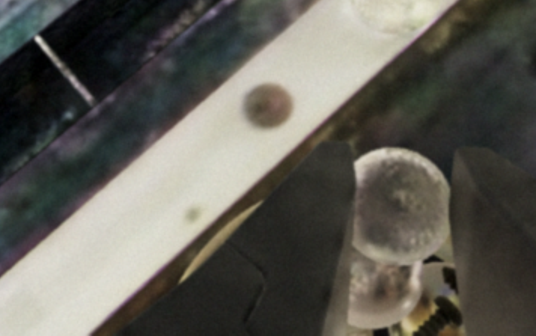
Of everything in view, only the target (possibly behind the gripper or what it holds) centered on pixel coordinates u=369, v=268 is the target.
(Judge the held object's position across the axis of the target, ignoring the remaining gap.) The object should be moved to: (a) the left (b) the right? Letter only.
a
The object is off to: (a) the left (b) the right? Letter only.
b
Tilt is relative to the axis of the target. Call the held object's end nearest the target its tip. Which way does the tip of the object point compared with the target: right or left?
Left
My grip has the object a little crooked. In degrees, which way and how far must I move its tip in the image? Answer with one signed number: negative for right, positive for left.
-4°
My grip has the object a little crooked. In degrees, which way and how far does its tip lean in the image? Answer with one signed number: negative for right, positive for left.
4°
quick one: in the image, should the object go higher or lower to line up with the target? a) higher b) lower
b
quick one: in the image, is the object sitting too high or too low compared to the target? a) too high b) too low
a
